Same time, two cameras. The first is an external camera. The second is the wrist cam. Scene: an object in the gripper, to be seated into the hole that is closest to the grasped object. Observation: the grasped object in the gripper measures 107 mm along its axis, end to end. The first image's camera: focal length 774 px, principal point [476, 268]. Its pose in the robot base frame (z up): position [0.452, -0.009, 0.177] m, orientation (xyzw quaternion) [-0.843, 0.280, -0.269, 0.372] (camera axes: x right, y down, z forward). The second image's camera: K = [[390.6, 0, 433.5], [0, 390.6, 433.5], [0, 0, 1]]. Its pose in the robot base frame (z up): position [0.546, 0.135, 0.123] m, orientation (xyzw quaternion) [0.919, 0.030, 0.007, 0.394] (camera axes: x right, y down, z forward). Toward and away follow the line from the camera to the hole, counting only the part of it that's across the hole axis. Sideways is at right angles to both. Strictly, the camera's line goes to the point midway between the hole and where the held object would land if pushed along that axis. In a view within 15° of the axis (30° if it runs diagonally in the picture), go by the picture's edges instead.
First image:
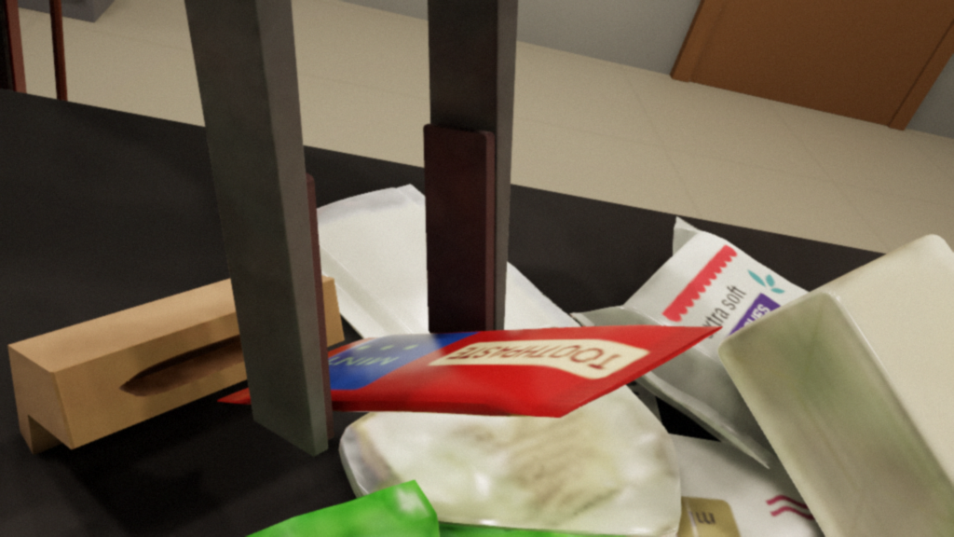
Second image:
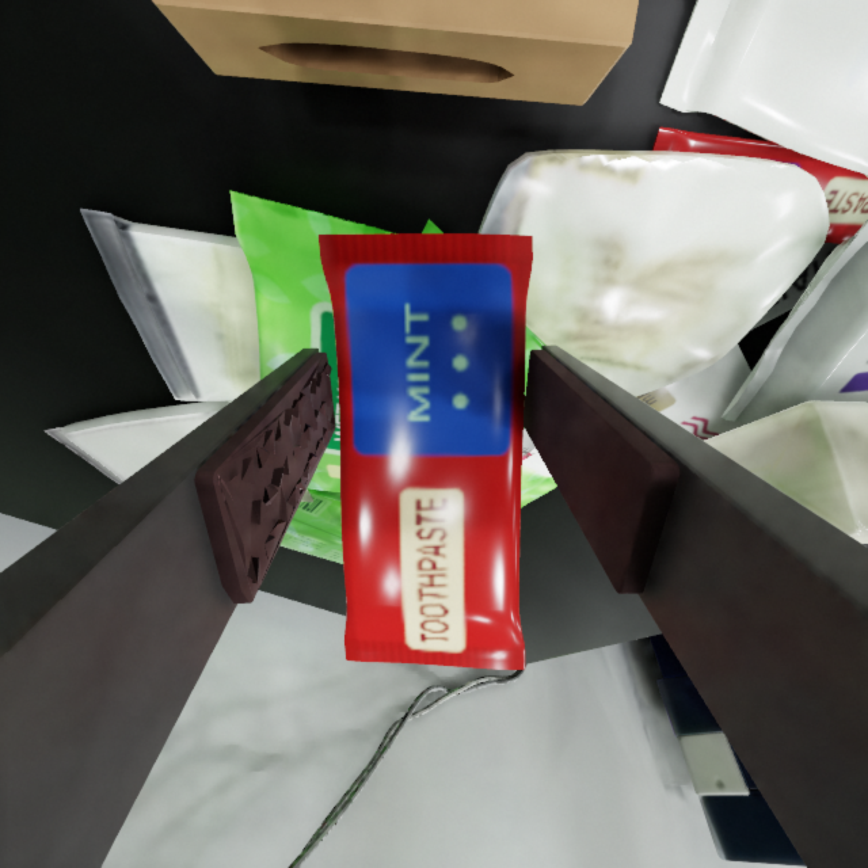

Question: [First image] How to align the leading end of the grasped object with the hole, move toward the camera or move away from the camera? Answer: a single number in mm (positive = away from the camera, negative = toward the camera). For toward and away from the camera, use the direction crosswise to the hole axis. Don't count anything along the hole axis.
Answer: -6.7
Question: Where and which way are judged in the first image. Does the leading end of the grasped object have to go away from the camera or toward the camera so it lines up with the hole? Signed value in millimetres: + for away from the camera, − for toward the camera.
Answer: -6.7
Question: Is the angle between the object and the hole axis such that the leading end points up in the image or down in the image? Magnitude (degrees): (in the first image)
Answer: 11.4° down
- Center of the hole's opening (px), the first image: [211, 358]
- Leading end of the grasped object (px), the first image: [298, 367]
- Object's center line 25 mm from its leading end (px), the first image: [358, 366]
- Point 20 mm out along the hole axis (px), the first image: [247, 373]
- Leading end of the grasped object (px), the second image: [426, 233]
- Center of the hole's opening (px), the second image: [389, 62]
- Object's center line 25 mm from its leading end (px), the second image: [430, 347]
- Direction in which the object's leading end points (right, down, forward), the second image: [-0.03, -0.99, -0.11]
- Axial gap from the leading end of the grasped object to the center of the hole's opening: 30.6 mm
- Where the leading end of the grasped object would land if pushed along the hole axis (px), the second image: [434, 64]
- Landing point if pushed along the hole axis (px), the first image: [240, 345]
